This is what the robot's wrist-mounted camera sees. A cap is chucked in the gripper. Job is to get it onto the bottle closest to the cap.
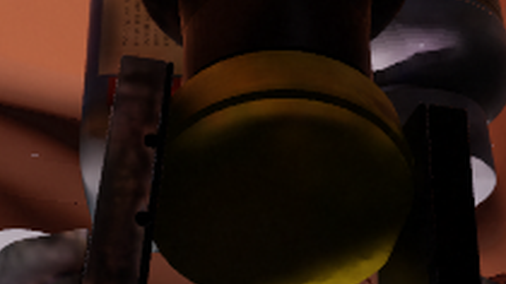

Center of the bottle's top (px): [278, 104]
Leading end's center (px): [277, 158]
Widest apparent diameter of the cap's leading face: 254 px
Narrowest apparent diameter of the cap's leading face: 194 px
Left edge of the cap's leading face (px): [150, 164]
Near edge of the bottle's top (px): [276, 44]
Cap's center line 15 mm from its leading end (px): [281, 226]
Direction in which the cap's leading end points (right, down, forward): [-0.05, -0.67, 0.74]
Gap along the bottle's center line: 9.9 mm
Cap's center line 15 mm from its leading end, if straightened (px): [279, 246]
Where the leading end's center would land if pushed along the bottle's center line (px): [275, 105]
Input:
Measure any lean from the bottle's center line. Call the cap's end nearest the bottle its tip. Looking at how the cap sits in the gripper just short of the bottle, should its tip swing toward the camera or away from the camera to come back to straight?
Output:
Its tip should swing 21° toward the camera.
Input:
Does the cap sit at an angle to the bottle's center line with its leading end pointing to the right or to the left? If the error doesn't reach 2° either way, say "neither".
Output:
neither
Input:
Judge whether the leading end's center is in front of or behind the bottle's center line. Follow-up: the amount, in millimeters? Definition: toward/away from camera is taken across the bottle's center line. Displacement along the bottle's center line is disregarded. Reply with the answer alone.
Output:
Behind, 0.3 mm
